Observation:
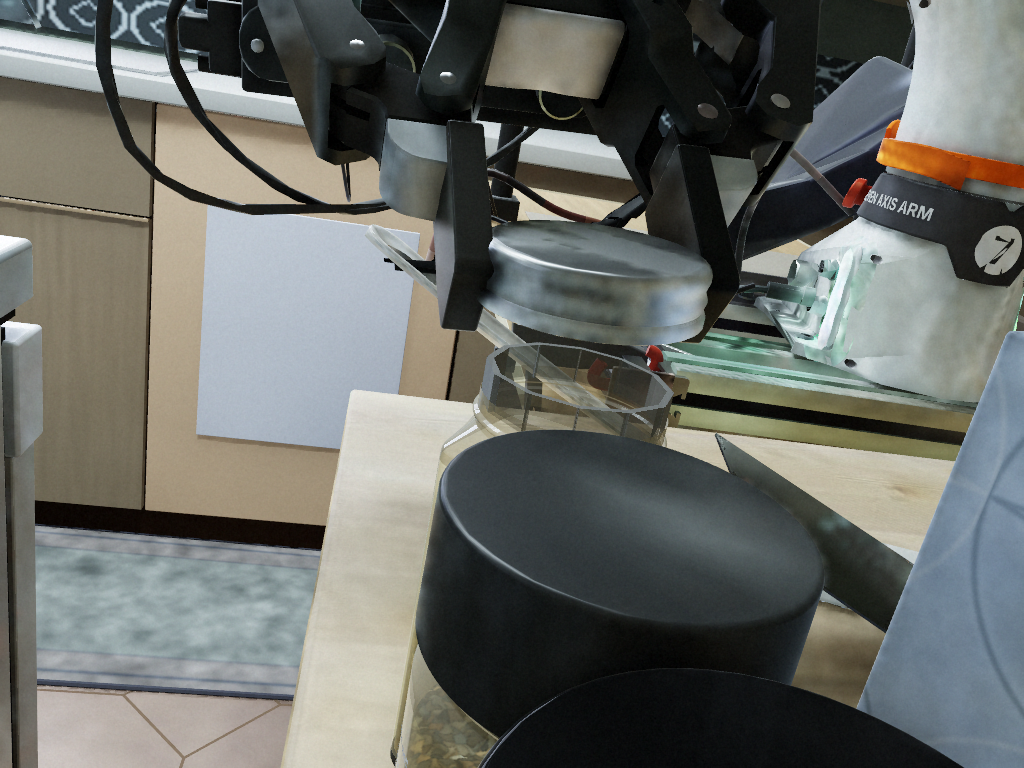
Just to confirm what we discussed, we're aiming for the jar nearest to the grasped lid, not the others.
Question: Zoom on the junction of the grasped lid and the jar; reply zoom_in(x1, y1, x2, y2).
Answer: zoom_in(440, 100, 850, 510)
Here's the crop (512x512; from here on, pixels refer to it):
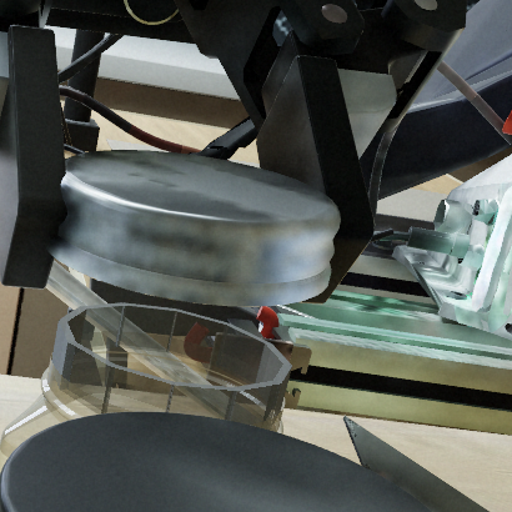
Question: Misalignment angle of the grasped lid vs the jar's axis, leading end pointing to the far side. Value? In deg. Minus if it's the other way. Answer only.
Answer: 3
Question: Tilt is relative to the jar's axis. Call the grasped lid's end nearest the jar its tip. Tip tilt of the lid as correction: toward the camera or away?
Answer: As correction, the tip should be tilted 3° toward the camera.
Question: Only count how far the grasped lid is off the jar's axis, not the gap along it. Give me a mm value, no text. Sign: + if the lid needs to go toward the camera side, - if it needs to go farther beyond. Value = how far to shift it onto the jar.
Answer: -3.9
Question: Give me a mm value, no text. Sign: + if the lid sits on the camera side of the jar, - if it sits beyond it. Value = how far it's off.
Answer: 3.9
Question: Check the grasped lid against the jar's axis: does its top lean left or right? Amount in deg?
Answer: Left, 2 deg
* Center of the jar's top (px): (174, 342)
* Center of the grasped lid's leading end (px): (184, 255)
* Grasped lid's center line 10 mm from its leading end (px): (194, 192)
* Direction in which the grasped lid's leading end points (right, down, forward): [-0.12, 0.92, 0.38]
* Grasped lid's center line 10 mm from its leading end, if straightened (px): (197, 192)
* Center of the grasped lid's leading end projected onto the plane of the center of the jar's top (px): (164, 348)
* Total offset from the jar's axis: 0.0041 m
